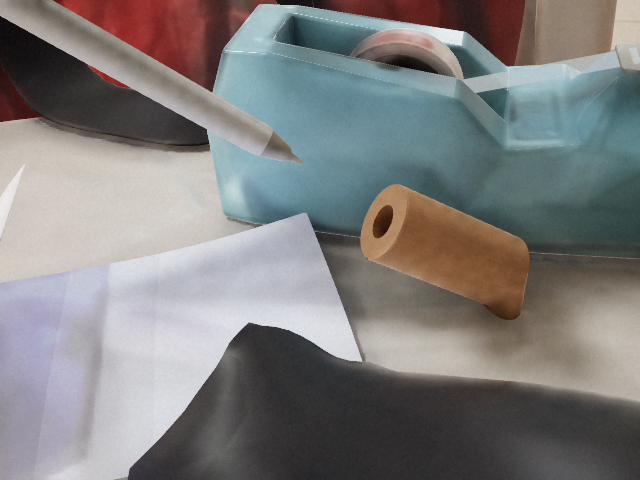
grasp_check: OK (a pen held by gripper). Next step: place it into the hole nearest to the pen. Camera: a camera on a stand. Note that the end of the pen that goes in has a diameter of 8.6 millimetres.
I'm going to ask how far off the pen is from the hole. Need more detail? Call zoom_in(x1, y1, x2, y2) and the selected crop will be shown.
zoom_in(160, 0, 480, 320)
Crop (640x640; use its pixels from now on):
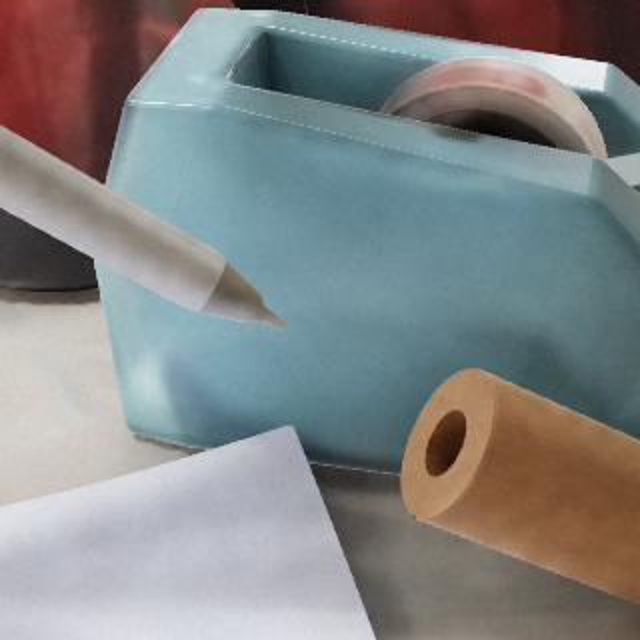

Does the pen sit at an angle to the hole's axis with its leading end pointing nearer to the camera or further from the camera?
nearer

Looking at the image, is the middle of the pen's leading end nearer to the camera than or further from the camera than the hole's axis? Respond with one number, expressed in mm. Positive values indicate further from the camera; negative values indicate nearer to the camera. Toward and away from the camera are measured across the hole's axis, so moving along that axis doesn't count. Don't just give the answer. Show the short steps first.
Leading end at (285, 326), hole at (445, 443)
Gap along the axis ≈ 30.8 mm
Pushed straight in, it lands at (478, 410)
Its miss has a component of 17.1 px nearer to the camera
Scale that way ≈ 3.4 px/mm
Offset = 17.1 / 3.4 = 5.0 mm
=> -5.0

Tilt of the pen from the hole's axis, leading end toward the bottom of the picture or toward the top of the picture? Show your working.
Leading end at (285, 326)
30 mm back along its center line: (77, 209)
If it were straight, that would be at (70, 234)
The difference has a component of 26.2 px toward the top of the picture
At about 8.24 px/mm, that's 26.2 / 8.24 = 3.2 mm
Its rear end leans asin(3.2 / 30) = 6° that way, so its leading end points toward the bottom of the picture
=> down

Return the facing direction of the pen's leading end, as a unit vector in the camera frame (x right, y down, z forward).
[0.85, 0.45, 0.28]

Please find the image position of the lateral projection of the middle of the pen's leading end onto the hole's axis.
(255, 364)
